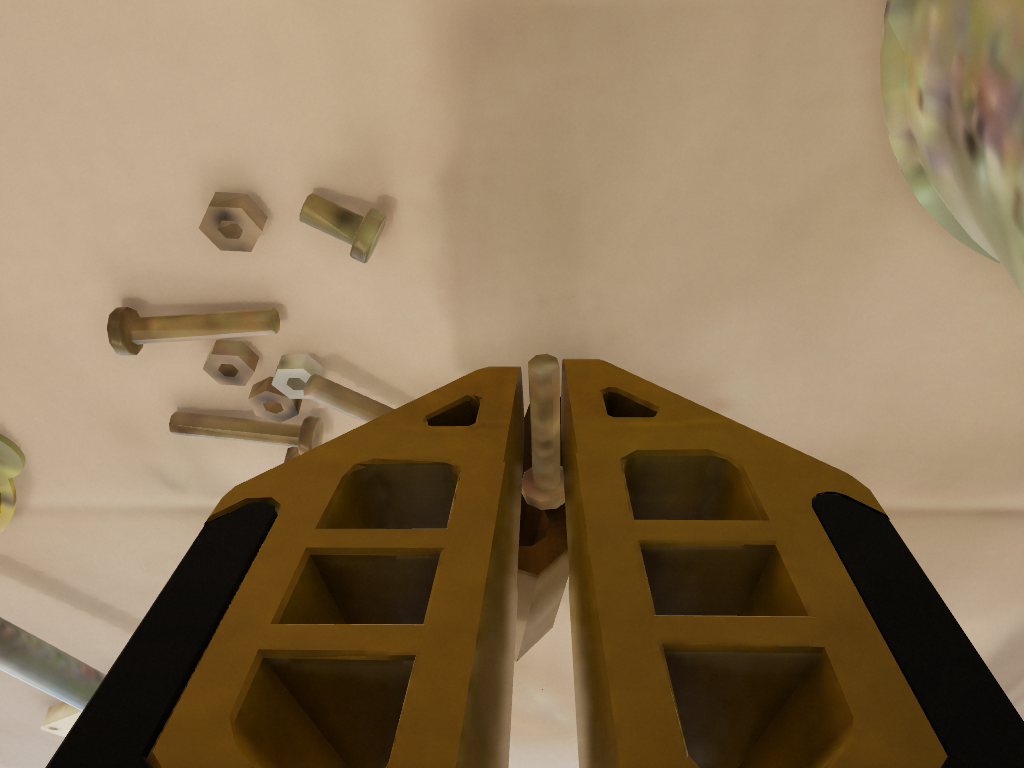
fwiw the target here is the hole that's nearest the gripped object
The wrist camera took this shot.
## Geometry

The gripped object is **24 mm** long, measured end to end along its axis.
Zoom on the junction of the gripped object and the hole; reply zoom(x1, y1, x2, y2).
zoom(340, 330, 670, 660)
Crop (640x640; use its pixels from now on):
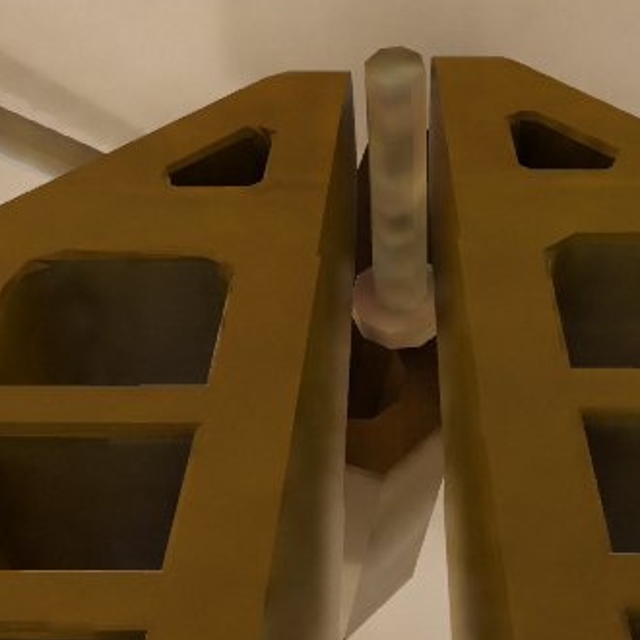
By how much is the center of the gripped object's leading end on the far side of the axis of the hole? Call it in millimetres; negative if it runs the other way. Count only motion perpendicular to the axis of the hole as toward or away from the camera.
3.9
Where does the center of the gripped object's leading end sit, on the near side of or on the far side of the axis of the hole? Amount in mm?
Far side, 3.9 mm
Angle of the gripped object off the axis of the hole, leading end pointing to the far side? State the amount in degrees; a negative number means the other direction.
-5
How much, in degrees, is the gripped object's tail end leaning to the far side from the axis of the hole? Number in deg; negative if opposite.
5
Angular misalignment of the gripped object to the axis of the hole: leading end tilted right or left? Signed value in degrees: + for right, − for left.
9
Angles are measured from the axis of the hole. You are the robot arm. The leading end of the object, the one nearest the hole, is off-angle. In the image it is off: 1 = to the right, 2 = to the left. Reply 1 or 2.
1
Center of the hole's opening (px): (352, 372)
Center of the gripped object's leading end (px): (400, 312)
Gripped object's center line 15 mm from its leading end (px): (397, 160)
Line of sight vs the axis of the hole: 32°
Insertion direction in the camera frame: [-0.10, 0.66, 0.75]
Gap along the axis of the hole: 2.8 mm
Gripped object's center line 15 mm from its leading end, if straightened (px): (431, 180)
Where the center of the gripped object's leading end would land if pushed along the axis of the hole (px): (395, 333)
